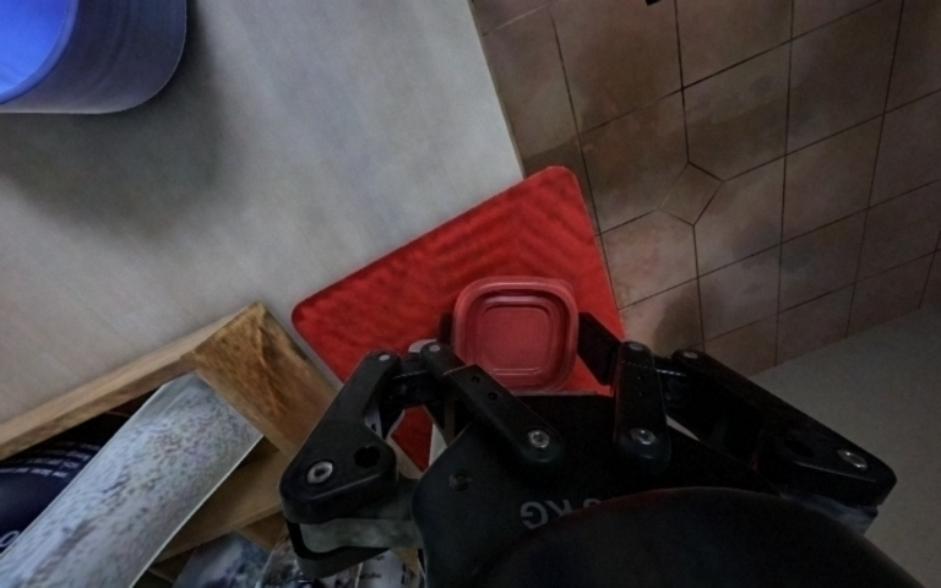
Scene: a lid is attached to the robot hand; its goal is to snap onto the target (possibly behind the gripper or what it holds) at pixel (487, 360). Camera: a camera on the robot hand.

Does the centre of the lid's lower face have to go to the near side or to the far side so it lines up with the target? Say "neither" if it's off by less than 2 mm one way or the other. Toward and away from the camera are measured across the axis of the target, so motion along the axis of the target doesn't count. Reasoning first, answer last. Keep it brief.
Leading end at (515, 333), target at (487, 360)
Gap along the axis ≈ 20.0 mm
Pushed straight on, it lands at (507, 317)
Its miss has a component of 33.8 px to the near side
Scale that way ≈ 1.3 px/mm
Offset = 33.8 / 1.3 = 26.0 mm
Answer: far side
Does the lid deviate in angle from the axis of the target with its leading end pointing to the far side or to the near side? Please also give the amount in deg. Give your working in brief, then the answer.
If it were straight, the lid would be seen about 34° from end-on
It's seen about 20° from end-on
Its rear end leans 34 - 20 = 14° to the near side, so its leading end points to the far side
Answer: 14 degrees to the far side
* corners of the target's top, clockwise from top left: (275, 310), (570, 155), (644, 397), (434, 488)
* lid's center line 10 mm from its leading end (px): (519, 339)
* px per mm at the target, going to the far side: 1.2
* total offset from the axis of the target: 33.7 mm
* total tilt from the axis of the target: 15 degrees
